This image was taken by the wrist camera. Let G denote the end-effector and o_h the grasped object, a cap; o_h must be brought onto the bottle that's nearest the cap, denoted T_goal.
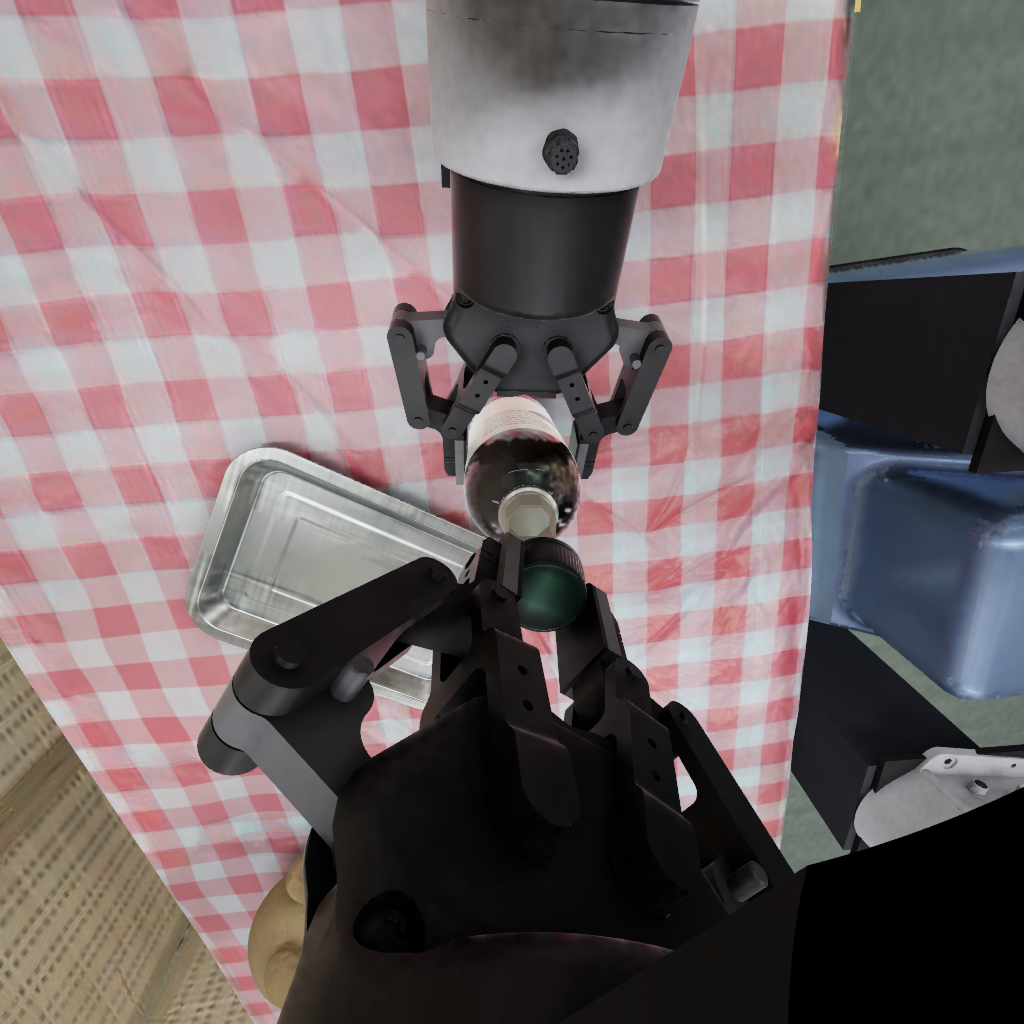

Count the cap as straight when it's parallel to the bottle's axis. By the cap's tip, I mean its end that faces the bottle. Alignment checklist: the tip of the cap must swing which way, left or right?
left
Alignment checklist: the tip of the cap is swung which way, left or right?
right
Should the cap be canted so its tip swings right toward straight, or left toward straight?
Left
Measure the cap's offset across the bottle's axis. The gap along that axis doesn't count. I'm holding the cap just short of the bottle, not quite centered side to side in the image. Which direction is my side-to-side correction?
Leftward.
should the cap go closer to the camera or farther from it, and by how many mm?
farther from the camera, 1.9 mm
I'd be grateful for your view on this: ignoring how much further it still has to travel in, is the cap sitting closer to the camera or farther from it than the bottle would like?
closer
